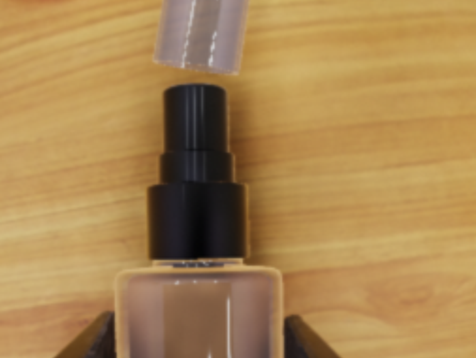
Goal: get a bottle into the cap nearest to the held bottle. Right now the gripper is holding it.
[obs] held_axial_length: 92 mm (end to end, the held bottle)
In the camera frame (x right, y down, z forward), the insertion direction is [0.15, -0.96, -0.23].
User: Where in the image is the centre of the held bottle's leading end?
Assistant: (194, 90)
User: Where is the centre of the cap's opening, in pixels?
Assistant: (195, 67)
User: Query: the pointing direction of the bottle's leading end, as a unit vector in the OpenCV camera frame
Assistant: [-0.02, -1.00, -0.03]
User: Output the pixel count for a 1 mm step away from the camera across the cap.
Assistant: 0.3
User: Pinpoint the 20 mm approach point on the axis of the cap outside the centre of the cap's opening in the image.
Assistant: (182, 155)
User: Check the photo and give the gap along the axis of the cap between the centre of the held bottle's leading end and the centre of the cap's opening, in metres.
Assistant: 0.0051
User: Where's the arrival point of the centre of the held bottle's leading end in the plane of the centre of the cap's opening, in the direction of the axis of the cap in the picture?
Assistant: (198, 68)
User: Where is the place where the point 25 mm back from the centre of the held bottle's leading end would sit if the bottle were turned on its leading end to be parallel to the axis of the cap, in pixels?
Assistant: (178, 199)
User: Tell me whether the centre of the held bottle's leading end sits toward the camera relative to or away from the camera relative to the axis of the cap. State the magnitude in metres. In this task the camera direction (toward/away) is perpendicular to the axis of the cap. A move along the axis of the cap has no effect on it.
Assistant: Unclear from this view: probably between 0.0100 m toward and 0.0140 m away. A closer look or another angle would help.
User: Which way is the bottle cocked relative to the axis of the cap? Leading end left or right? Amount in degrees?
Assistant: 9 degrees left
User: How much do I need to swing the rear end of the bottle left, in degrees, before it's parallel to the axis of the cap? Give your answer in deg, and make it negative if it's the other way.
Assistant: 9
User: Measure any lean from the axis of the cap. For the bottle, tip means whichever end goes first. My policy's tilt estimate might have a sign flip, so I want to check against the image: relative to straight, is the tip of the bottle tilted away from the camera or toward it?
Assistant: The tip is tilted away from the camera.
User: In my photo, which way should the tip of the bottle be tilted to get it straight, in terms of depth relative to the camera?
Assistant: Toward the camera
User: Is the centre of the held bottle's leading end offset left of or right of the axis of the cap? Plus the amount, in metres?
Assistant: 0.0006 m right
